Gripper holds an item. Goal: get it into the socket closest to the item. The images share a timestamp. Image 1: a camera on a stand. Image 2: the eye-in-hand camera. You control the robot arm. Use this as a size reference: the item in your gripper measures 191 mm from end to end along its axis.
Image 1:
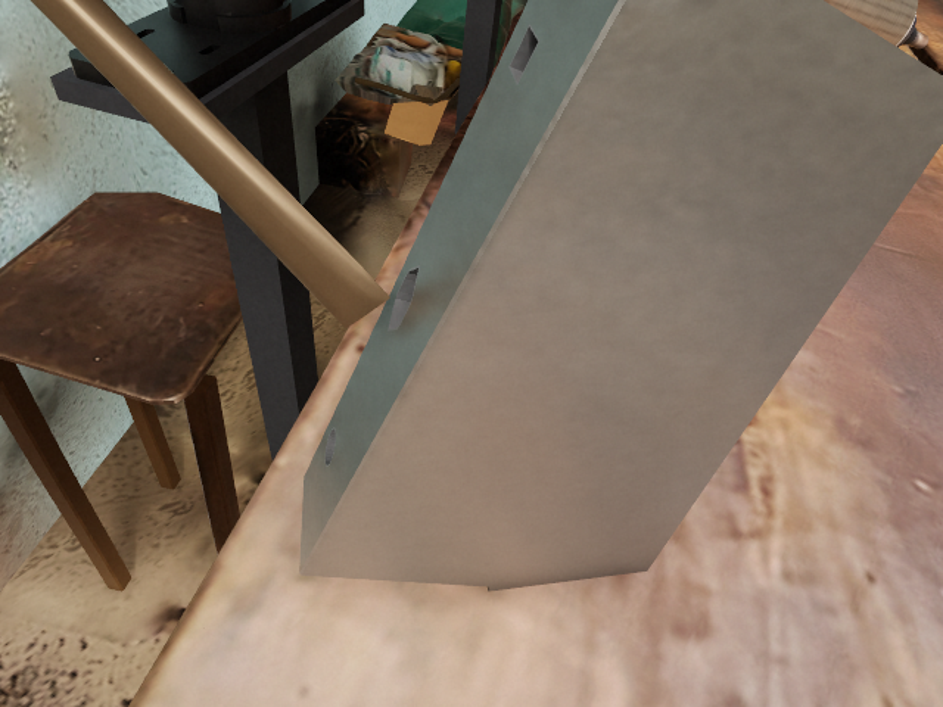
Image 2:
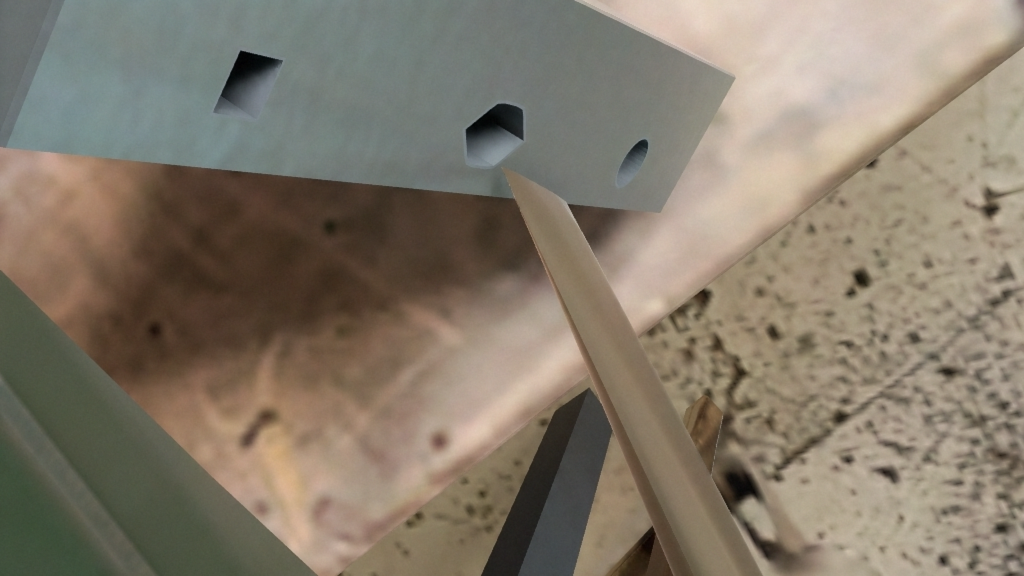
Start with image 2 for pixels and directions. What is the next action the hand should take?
Tilt the item's rear end 24° toward the top of the picture and 23° to the far side, pivoting on its leading end. Move the item 3 mm toward the top of the picture and 10 mm to the near side. Then guide it straight in.
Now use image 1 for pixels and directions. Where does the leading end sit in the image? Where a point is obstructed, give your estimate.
(367, 313)
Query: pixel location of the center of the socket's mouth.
(403, 299)
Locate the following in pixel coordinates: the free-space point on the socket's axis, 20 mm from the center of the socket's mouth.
(296, 272)
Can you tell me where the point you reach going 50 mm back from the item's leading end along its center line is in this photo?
(167, 104)
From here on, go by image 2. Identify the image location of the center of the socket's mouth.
(495, 135)
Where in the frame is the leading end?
(534, 184)
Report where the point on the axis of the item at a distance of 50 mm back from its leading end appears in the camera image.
(687, 510)
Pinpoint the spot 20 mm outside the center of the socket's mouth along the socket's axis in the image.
(626, 215)
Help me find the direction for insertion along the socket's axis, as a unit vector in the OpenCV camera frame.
[-0.77, -0.52, 0.37]
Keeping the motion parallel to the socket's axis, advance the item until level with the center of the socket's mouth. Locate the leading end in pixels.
(512, 170)
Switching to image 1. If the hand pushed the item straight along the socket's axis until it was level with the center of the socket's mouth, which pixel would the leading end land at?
(385, 317)
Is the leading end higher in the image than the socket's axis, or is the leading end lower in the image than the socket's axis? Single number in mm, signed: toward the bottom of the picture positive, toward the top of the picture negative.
4
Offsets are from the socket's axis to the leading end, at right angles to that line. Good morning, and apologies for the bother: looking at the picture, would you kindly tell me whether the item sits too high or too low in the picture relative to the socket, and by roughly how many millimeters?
Too low, by 4 mm
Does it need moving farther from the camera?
No.
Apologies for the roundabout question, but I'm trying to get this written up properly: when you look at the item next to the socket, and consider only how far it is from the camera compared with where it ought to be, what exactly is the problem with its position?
It's too far from the camera
